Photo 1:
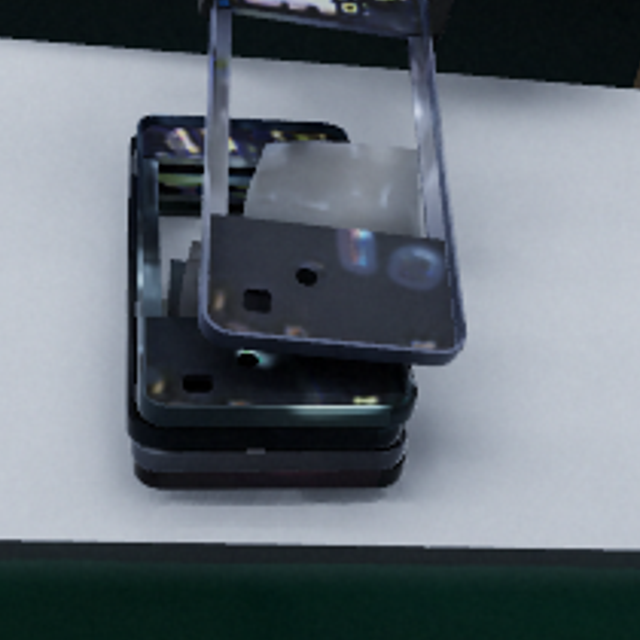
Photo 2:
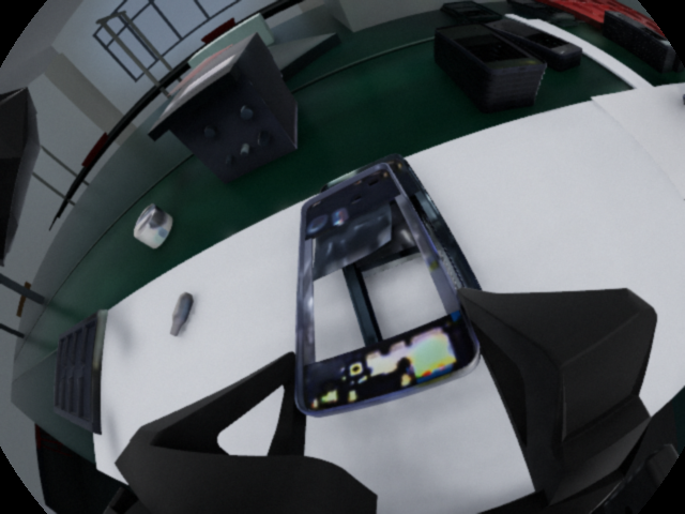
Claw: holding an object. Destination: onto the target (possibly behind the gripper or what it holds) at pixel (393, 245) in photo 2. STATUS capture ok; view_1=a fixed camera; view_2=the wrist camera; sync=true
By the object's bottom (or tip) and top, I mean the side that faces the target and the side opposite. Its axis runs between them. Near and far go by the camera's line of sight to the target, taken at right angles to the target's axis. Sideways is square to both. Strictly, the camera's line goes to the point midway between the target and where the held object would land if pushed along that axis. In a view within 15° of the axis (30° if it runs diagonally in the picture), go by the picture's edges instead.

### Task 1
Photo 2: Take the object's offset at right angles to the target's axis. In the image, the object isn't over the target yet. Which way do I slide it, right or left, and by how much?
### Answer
Right, 20.8 mm
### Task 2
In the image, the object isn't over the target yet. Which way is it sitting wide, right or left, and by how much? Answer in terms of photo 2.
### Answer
Left, 20.8 mm
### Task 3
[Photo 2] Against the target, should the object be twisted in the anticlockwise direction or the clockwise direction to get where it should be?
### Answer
anticlockwise
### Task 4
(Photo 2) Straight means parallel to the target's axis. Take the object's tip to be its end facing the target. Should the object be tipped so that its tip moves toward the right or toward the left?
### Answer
Its tip should move toward the left.
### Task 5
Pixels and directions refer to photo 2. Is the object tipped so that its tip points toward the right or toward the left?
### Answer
Its tip points toward the right.
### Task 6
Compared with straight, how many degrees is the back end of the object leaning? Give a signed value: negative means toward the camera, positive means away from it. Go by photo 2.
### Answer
+17.9°
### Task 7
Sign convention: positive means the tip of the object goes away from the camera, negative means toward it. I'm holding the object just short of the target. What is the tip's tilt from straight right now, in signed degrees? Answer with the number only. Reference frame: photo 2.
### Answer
-17.9
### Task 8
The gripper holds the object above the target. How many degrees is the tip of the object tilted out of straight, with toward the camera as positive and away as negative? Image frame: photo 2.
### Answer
+17.9°
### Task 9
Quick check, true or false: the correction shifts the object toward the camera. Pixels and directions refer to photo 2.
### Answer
False
